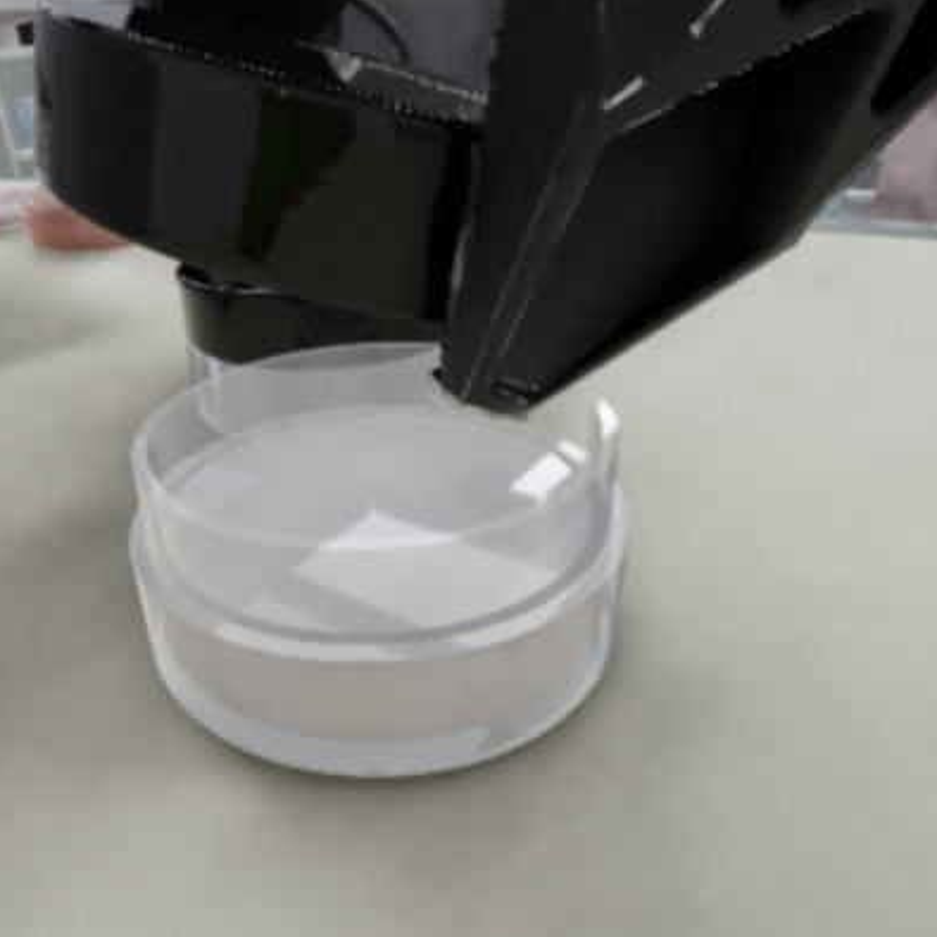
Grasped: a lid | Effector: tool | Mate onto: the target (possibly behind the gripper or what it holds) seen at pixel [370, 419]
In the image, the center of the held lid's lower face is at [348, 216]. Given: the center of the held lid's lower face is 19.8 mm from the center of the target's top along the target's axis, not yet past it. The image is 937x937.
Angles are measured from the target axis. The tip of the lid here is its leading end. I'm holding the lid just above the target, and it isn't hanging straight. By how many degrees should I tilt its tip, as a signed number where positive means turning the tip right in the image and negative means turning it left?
15.3°
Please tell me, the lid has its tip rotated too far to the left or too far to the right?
Too far to the left.
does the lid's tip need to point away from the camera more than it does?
no
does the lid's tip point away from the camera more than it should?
yes
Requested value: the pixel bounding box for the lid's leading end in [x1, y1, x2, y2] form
[36, 140, 640, 332]
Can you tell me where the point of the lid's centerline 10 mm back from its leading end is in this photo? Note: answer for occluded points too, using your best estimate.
[374, 91]
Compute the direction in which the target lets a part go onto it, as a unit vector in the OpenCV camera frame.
[0.07, 0.86, 0.50]
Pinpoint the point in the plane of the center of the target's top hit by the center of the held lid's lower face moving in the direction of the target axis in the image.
[360, 420]
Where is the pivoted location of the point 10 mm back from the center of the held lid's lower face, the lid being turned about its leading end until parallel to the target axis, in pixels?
[341, 89]
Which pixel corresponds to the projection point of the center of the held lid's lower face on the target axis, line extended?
[360, 215]
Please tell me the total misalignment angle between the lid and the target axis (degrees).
15.4°
